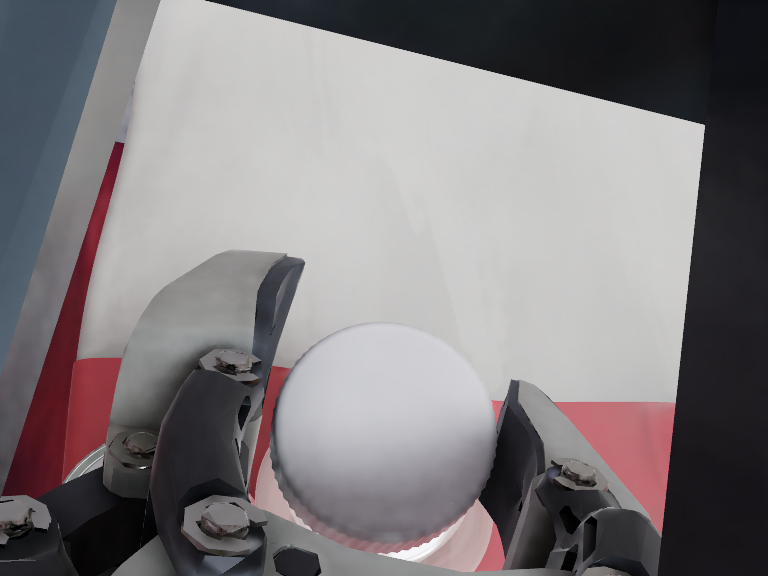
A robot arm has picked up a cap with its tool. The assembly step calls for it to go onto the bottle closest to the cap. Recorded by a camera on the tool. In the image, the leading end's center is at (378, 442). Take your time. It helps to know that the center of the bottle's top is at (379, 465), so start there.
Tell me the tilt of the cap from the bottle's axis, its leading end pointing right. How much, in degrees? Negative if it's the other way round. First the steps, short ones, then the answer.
Leading end at (378, 442)
10 mm back along its center line: (385, 429)
If it were straight, that would be at (379, 431)
The difference has a component of 5.8 px right
At about 5.56 px/mm, that's 5.8 / 5.56 = 1.0 mm
Its rear end leans asin(1.0 / 10) = 6° that way, so its leading end points left
=> -6
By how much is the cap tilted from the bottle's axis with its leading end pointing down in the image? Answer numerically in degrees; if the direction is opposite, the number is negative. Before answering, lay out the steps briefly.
Leading end at (378, 442)
10 mm back along its center line: (385, 429)
If it were straight, that would be at (379, 431)
The difference has a component of 2.0 px up in the image
At about 5.51 px/mm, that's 2.0 / 5.51 = 0.4 mm
Its rear end leans asin(0.4 / 10) = 2° that way, so its leading end points down in the image
=> 2
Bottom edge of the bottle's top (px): (379, 563)
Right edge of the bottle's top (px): (472, 466)
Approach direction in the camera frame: [-0.03, 0.36, 0.93]
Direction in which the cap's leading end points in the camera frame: [-0.13, 0.39, 0.91]
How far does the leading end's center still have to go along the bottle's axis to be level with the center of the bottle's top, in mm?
Can't tell exactly when looking along the axis: about 12 to 32 mm. A side view would help.
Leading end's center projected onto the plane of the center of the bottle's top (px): (375, 465)
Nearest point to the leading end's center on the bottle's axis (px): (382, 442)
